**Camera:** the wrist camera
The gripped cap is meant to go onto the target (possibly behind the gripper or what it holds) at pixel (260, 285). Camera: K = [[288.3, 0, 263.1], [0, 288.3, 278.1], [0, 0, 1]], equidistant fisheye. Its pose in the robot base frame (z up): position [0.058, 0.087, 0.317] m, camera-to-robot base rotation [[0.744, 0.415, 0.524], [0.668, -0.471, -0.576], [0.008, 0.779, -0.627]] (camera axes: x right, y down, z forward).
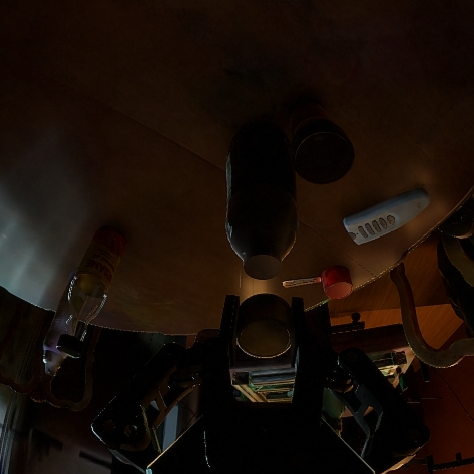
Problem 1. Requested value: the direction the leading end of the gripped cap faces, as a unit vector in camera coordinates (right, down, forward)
[-0.01, -0.54, 0.84]

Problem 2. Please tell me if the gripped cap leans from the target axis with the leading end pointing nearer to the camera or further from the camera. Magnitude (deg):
Further, 18.4°

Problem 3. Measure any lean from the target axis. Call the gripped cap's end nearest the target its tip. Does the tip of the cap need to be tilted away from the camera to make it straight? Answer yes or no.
no

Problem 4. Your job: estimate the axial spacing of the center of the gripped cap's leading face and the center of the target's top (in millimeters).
17.5 mm

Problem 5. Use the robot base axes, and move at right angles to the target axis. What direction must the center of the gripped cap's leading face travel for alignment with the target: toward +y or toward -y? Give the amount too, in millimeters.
+y, 4.3 mm

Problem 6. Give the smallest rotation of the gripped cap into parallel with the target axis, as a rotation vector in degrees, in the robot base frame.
[14, 12, 0]

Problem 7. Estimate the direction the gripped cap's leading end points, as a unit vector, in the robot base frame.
[0.21, -0.24, -0.95]

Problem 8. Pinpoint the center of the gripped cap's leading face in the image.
(264, 315)

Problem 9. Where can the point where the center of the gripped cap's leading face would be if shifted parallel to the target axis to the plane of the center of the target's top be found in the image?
(264, 292)

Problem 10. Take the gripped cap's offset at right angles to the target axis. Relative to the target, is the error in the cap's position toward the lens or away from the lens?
Away from the lens

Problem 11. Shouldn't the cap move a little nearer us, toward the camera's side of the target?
Yes

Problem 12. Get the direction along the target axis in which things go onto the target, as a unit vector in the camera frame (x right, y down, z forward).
[-0.01, -0.78, 0.63]
